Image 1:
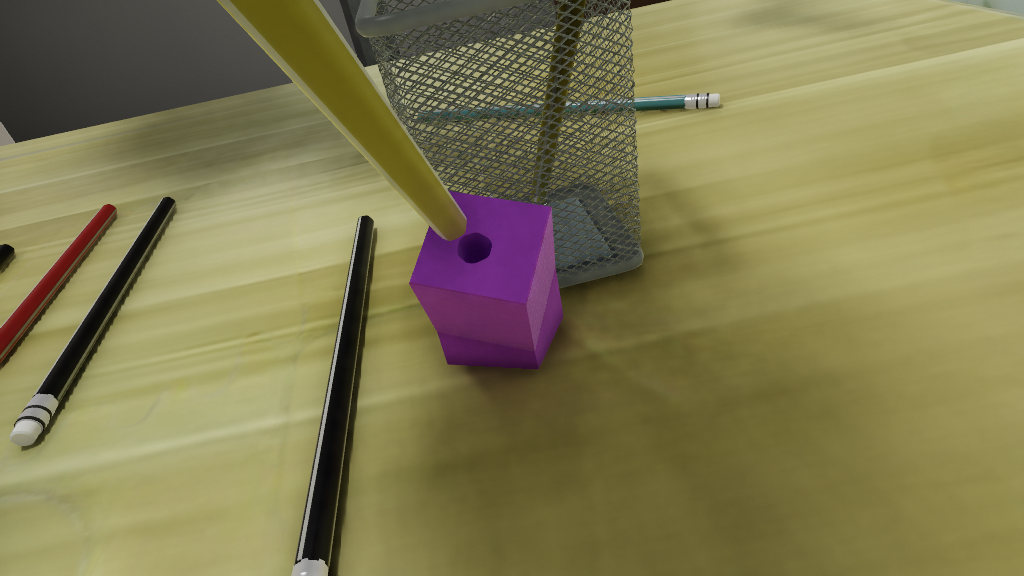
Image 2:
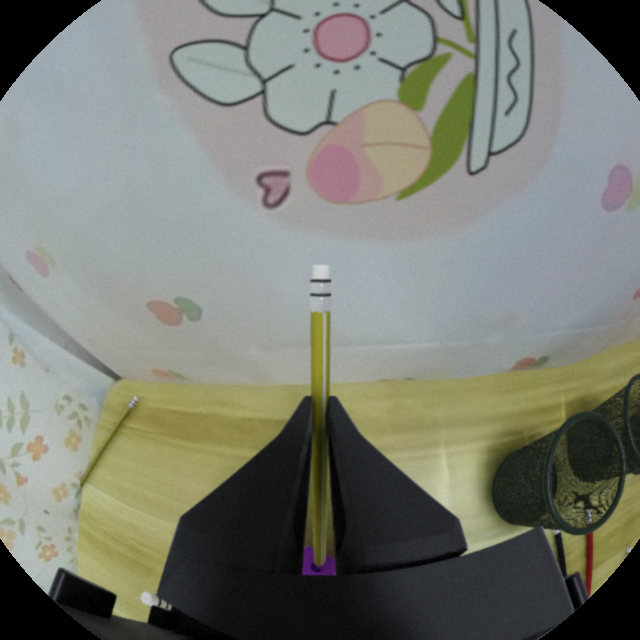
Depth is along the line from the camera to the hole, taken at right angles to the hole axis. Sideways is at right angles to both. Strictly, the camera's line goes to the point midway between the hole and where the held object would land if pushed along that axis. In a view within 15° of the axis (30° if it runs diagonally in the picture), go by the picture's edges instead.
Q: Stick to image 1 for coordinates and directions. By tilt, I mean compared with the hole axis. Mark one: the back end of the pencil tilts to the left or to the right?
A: left

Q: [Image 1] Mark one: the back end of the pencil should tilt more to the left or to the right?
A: right

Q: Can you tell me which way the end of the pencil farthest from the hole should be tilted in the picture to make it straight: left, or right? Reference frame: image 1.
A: Right

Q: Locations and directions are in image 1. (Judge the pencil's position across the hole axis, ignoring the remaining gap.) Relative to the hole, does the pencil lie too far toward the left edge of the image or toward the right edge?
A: It lies too far toward the left edge.

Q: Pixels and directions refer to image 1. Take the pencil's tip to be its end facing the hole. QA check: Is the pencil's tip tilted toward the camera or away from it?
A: The tip is tilted 15° away from the camera.

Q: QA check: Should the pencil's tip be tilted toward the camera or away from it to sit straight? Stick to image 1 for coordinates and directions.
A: The tip should be tilted 15° toward the camera.
